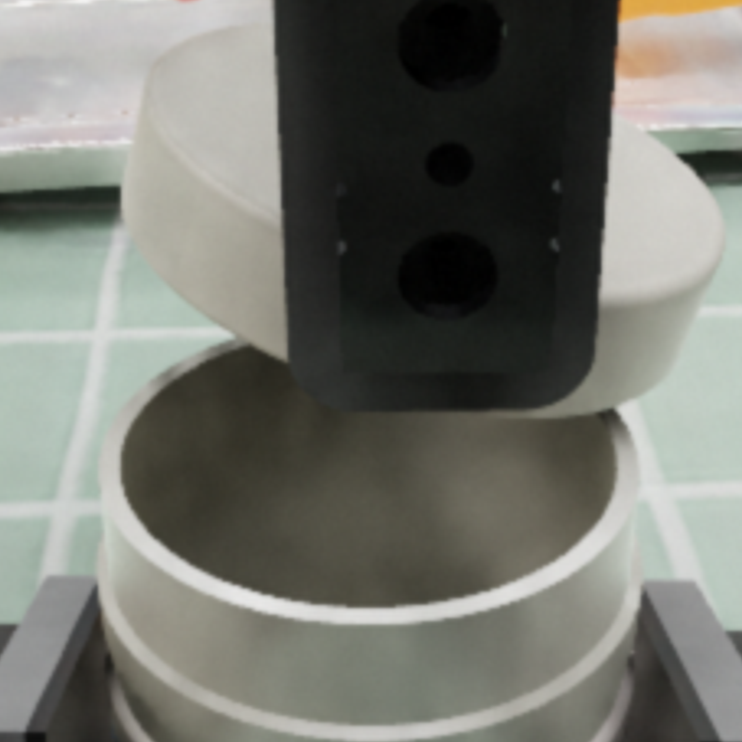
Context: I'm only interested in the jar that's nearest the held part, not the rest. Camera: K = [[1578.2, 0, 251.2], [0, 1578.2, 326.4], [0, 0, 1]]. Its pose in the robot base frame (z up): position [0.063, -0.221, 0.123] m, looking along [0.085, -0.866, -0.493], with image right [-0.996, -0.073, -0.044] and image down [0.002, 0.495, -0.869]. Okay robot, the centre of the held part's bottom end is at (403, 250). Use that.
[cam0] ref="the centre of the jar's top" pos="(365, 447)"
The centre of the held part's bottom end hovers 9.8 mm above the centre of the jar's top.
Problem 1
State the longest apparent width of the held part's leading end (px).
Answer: 583 px

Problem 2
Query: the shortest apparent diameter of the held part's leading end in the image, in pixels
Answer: 256 px

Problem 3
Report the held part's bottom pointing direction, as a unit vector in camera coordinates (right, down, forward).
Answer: [-0.22, 0.84, 0.50]

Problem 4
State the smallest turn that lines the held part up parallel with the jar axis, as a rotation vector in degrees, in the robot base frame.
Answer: [0, 15, 0]

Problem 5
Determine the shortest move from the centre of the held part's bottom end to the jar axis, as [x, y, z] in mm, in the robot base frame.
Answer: [3.4, 18.0, 0.0]

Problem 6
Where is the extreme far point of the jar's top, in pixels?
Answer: (367, 316)

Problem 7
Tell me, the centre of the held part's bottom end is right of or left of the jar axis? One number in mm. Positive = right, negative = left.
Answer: +3.4

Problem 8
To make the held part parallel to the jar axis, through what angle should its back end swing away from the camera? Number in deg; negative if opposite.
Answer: 0

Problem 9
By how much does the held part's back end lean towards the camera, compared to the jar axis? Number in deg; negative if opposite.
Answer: 0

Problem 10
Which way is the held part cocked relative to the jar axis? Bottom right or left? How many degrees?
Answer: Left, 15 degrees

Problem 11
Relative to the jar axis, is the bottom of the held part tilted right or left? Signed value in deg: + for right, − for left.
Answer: -15

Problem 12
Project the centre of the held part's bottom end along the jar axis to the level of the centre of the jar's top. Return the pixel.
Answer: (403, 342)

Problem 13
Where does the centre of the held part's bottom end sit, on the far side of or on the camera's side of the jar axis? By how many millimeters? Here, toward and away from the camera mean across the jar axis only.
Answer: Far side, 18.0 mm

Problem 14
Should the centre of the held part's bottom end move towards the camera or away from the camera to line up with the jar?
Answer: Towards
